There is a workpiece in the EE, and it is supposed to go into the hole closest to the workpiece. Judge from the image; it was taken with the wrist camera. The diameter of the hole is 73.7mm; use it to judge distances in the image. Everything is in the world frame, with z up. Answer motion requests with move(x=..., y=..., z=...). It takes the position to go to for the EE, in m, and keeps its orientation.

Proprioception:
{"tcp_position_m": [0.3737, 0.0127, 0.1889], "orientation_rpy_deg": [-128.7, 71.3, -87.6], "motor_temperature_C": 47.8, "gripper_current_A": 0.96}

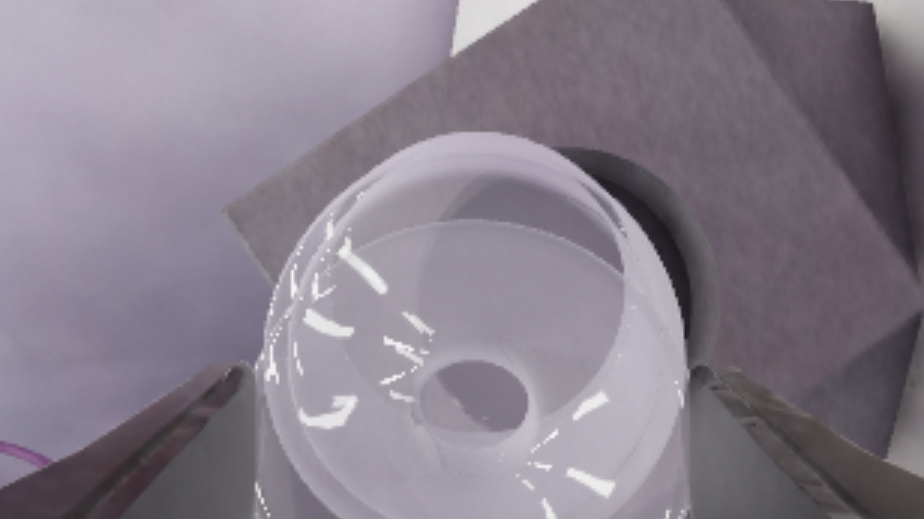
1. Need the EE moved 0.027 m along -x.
move(x=0.3467, y=0.0127, z=0.1889)
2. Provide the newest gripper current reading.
0.96 A
